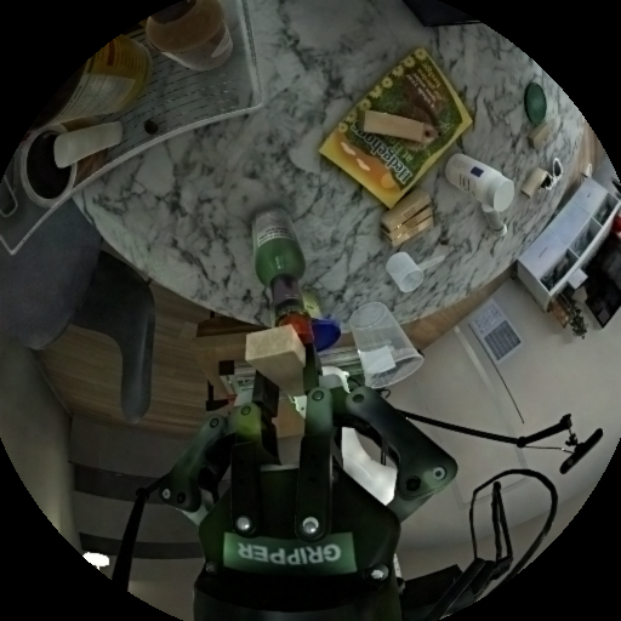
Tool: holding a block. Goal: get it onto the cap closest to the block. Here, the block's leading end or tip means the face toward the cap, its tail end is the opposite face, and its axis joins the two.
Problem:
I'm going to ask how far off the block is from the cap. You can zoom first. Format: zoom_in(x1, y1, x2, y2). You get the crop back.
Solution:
zoom_in(210, 280, 340, 410)
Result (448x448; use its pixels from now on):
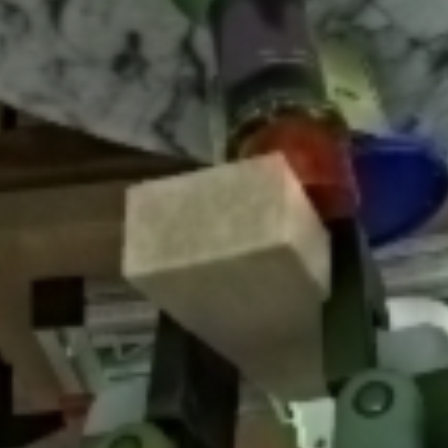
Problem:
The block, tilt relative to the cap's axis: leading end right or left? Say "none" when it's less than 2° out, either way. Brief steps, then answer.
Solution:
Leading end at (277, 267)
10 mm back along its center line: (282, 316)
If it were straight, that would be at (288, 314)
The difference has a component of 5.5 px left
At about 5.56 px/mm, that's 5.5 / 5.56 = 1.0 mm
Its tail end leans asin(1.0 / 10) = 6° that way, so its leading end points right
Answer: Right
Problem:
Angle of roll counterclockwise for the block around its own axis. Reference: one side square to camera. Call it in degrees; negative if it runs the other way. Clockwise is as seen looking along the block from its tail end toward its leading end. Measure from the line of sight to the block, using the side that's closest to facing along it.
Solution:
15
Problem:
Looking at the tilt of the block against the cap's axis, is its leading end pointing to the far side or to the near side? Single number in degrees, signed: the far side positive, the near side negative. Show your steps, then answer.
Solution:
If it were straight, the block would be seen about 61° from end-on
It's seen about 64° from end-on
Its tail end leans 64 - 61 = 3° to the far side, so its leading end points to the near side
Answer: -3
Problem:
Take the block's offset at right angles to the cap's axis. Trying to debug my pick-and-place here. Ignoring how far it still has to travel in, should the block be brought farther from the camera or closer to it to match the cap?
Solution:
Farther
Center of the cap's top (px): (305, 216)
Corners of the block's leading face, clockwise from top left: (124, 184), (280, 145), (383, 320), (276, 342)
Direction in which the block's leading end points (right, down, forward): [-0.13, -0.79, 0.60]
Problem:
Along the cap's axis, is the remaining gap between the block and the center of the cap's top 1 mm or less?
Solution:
No
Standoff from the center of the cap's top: 12.5 mm
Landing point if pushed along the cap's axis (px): (266, 212)
